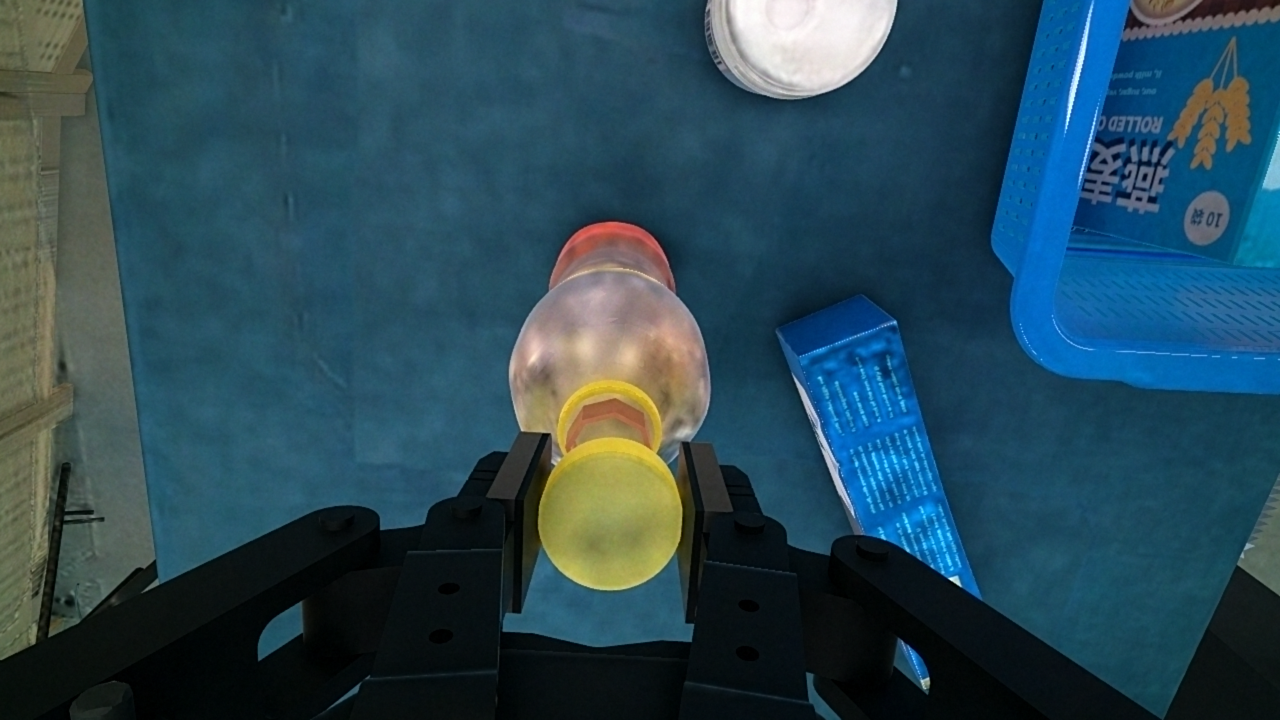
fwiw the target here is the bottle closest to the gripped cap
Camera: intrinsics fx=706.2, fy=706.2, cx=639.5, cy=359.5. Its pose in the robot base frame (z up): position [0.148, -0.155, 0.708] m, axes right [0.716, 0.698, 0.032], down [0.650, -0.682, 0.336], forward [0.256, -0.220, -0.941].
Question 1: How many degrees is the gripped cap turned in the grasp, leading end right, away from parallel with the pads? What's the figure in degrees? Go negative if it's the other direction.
-1
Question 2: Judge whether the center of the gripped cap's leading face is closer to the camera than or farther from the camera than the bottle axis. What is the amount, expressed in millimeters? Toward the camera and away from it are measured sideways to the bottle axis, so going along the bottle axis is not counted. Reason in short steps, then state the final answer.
Leading end at [611, 501], bottle at [609, 452]
Gap along the axis ≈ 37.2 mm
Pushed straight on, it lands at [612, 428]
Its miss has a component of 23.8 px closer to the camera
Scale that way ≈ 3.34 px/mm
Offset = 23.8 / 3.34 = 7.1 mm
Answer: 7.1 mm closer
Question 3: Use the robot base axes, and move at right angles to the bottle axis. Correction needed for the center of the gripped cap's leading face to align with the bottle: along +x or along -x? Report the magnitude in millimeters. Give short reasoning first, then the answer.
Move right ≈ -0.7 mm, along [0.74, 0.68, 0.00]
Move farther from the camera ≈ 7.1 mm, along [0.68, -0.74, 0.00]
x: -0.7 × 0.74 + 7.1 × 0.68 = 4.3 mm
Answer: 4.3 mm +x
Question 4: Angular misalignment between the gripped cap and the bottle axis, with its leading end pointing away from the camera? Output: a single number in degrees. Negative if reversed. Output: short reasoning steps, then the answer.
Leading end at [611, 501]
10 mm back along its center line: [610, 516]
If it were straight, that would be at [611, 526]
The difference has a component of 9.5 px closer to the camera
At about 4.21 px/mm, that's 9.5 / 4.21 = 2.3 mm
Its tail end leans asin(2.3 / 10) = 13° that way, so its leading end points farther from the camera
Answer: 13
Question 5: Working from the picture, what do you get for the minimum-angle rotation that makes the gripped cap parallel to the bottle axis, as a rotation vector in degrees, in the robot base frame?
[9, 9, 0]
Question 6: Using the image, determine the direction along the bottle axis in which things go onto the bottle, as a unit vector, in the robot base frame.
[0.00, 0.00, -1.00]
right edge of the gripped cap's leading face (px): [678, 502]
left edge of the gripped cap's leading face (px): [544, 500]
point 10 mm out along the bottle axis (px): [608, 470]
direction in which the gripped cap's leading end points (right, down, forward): [-0.03, -0.11, 0.99]
